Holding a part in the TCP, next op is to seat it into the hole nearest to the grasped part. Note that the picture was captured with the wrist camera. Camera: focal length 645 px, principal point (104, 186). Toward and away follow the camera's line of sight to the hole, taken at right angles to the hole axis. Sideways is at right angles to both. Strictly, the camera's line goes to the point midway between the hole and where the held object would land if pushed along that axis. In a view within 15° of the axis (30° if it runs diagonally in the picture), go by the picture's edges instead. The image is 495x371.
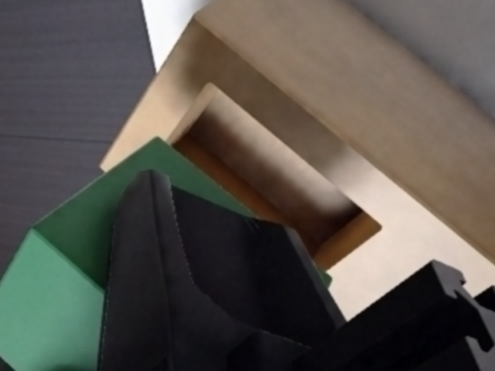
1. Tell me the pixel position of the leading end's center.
(204, 249)

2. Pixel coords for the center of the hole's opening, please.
(251, 197)

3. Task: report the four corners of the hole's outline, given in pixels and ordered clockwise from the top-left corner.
(208, 80), (384, 227), (288, 300), (142, 172)

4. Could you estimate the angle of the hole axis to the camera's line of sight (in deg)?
40

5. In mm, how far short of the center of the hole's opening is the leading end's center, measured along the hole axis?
25.2 mm

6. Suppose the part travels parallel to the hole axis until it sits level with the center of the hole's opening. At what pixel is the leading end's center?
(259, 182)

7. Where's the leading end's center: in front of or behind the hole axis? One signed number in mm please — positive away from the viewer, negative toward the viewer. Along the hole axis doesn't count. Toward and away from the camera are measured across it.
-4.5

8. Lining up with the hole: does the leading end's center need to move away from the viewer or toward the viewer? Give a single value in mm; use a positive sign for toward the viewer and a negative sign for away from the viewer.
-4.5

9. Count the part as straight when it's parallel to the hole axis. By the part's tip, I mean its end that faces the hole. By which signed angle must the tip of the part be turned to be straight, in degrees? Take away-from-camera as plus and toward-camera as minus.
-9°

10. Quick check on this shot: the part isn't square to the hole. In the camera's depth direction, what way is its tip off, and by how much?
Away from the camera, 9°

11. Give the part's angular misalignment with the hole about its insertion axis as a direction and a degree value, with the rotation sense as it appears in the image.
anticlockwise 3 deg

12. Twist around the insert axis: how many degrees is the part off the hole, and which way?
3°, counterclockwise

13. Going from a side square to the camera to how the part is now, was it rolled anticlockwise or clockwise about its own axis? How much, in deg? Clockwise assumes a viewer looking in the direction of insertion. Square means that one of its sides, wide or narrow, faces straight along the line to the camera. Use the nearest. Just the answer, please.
0 degrees
